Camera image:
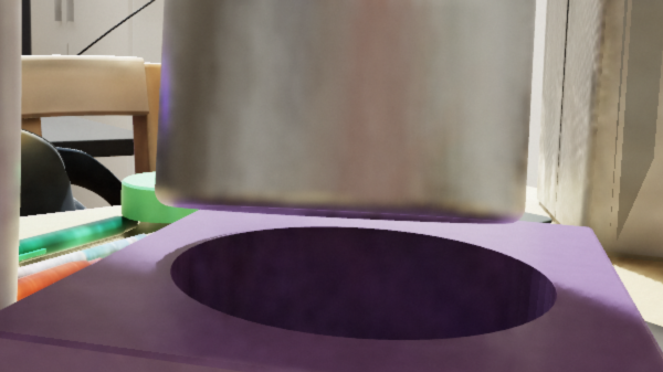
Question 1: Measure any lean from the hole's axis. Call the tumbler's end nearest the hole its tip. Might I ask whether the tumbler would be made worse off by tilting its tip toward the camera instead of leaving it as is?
Yes
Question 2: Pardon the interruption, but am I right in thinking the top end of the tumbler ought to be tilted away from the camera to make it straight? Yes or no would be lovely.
No
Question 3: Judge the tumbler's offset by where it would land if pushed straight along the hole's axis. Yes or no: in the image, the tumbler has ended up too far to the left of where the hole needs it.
Yes
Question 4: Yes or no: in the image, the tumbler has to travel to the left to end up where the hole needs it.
No
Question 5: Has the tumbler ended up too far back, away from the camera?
Yes
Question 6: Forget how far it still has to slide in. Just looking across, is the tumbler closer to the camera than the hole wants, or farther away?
farther away
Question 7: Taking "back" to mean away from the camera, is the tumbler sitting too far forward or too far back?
too far back
